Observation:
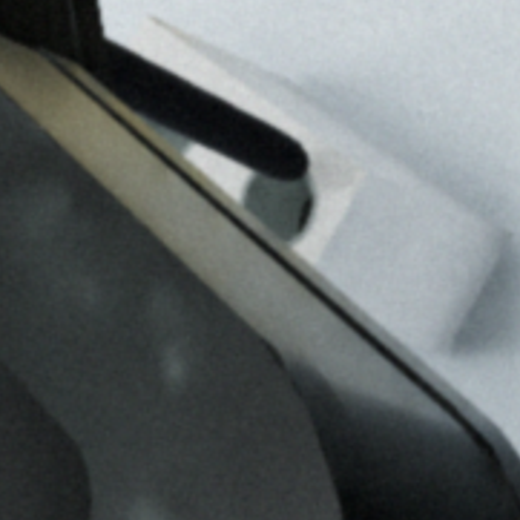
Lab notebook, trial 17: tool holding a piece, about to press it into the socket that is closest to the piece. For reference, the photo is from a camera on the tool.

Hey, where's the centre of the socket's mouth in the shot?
(277, 203)
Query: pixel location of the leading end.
(301, 167)
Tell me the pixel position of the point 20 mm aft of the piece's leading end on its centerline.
(194, 113)
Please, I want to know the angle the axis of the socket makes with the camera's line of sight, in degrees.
36
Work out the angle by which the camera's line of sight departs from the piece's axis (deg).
45
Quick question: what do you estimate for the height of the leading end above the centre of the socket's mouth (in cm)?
0.27
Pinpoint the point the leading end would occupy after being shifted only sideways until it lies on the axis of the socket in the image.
(265, 198)
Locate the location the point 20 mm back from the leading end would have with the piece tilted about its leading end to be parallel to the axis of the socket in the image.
(209, 129)
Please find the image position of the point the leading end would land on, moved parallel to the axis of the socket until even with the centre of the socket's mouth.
(313, 172)
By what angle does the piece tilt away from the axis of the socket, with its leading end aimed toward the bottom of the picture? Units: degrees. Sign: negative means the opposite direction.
3
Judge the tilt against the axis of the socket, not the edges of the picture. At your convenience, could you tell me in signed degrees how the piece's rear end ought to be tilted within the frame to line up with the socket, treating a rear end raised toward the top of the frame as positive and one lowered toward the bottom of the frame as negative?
-3°
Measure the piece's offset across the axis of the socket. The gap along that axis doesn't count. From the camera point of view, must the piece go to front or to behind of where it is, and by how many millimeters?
To behind, 3.6 mm
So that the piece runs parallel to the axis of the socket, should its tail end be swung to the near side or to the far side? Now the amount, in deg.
9 deg to the near side
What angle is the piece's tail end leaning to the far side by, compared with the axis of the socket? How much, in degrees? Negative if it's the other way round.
9
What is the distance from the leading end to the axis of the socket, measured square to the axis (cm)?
0.65
